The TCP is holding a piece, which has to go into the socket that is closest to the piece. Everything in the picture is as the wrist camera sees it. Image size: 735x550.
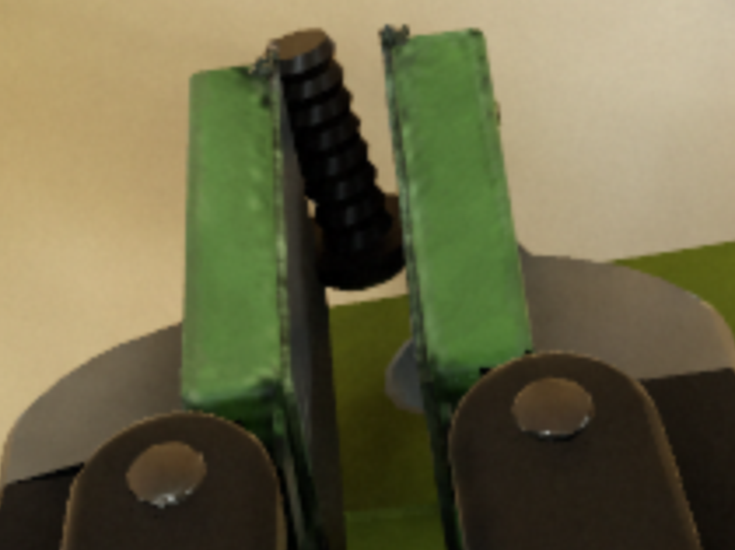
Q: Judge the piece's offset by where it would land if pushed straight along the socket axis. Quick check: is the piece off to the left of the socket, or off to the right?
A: It's off to the left.

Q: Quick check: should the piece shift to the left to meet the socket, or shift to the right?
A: It should shift to the right.

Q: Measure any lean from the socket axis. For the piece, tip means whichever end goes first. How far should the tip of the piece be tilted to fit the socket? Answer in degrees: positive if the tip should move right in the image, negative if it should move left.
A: +4°

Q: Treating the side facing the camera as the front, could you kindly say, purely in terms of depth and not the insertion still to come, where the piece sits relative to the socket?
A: In front of it

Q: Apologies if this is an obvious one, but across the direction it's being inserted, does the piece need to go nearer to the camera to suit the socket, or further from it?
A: further
